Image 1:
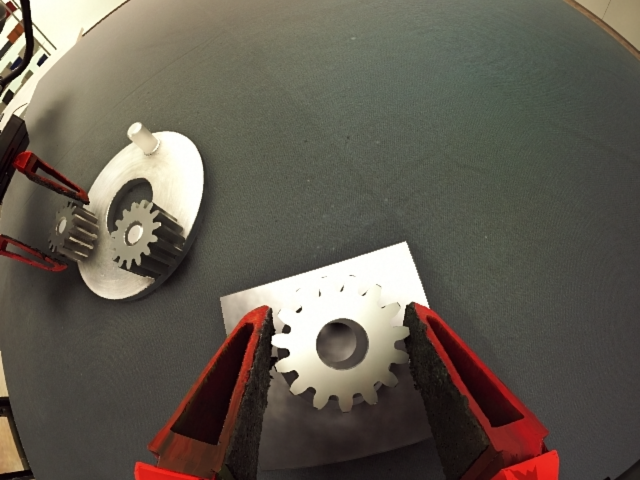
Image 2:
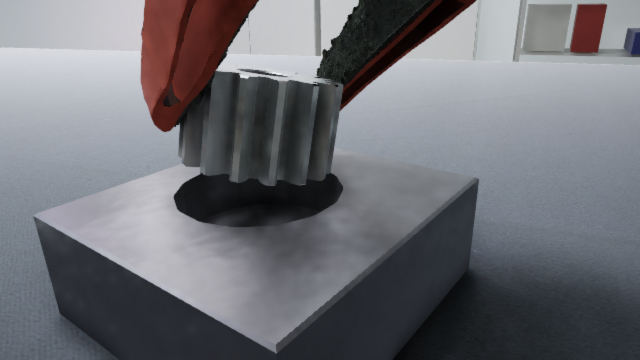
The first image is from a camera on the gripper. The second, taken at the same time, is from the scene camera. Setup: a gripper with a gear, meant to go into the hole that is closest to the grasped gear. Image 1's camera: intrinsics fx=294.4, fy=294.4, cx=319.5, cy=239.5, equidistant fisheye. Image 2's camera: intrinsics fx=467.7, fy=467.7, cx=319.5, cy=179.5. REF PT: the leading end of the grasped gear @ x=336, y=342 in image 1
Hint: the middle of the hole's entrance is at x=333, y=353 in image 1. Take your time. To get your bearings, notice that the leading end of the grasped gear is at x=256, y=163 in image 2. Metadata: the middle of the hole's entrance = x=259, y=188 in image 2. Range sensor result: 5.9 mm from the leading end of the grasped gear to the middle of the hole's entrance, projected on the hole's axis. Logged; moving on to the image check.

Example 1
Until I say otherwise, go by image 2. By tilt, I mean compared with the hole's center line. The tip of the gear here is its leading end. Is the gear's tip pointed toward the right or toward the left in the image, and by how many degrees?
Toward the left, 10°

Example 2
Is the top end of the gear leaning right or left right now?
Right

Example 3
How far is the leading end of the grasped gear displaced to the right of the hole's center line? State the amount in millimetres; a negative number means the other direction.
-0.5

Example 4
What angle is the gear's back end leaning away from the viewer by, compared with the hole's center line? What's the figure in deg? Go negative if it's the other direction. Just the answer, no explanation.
+5

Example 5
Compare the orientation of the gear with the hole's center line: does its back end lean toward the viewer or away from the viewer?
away

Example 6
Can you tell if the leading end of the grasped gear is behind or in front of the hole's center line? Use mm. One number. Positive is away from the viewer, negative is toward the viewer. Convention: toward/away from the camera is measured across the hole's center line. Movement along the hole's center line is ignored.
+4.9

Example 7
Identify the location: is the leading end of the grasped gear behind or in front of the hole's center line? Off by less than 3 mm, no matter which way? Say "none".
behind
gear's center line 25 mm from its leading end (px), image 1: x=342, y=344
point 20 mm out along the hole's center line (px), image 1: x=325, y=356
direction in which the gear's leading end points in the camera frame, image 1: [-0.02, 0.31, 0.95]
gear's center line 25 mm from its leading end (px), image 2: x=265, y=73
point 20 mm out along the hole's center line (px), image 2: x=254, y=118
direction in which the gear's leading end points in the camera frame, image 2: [-0.14, 0.95, 0.27]
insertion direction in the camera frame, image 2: [0.02, 0.93, 0.37]
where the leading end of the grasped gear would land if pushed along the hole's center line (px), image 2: x=257, y=182
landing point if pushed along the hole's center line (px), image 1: x=338, y=341

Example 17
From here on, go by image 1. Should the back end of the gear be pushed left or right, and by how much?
Left, 11°
